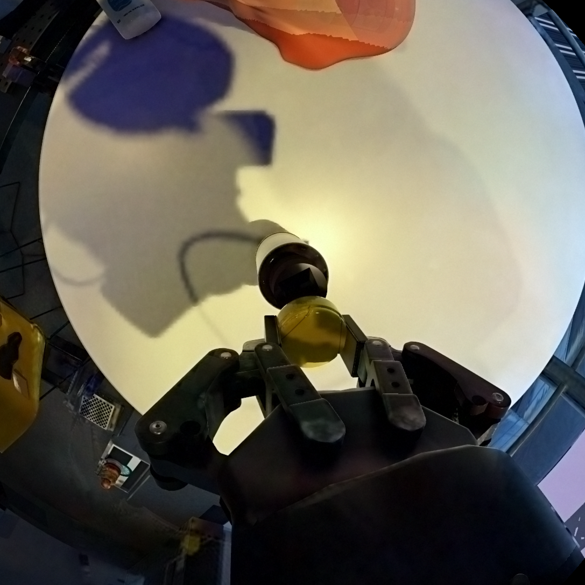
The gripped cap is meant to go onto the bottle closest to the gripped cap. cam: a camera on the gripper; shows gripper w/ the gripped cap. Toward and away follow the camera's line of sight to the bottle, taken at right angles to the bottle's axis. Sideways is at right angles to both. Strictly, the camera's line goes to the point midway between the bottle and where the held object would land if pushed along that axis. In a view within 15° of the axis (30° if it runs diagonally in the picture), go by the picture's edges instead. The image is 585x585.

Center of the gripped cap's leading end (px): [308, 325]
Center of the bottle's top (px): [301, 290]
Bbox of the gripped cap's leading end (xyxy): [274, 295, 340, 352]
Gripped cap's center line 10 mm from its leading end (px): [311, 335]
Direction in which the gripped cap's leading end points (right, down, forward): [-0.05, -0.49, 0.87]
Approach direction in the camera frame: [-0.05, -0.34, 0.94]
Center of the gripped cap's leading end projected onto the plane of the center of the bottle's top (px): [305, 318]
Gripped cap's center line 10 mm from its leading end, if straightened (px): [311, 333]

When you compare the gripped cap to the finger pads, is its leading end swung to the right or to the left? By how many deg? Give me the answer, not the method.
1° left

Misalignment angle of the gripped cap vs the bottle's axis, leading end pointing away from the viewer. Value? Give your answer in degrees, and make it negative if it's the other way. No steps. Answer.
-9

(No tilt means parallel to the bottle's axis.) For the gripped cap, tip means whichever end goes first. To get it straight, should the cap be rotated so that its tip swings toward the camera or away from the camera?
Away from the camera

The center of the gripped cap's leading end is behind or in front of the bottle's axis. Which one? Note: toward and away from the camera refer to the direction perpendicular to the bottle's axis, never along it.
Behind

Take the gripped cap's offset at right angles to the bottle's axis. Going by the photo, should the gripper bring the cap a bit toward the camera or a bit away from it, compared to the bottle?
A bit toward the camera, 18.0 mm.
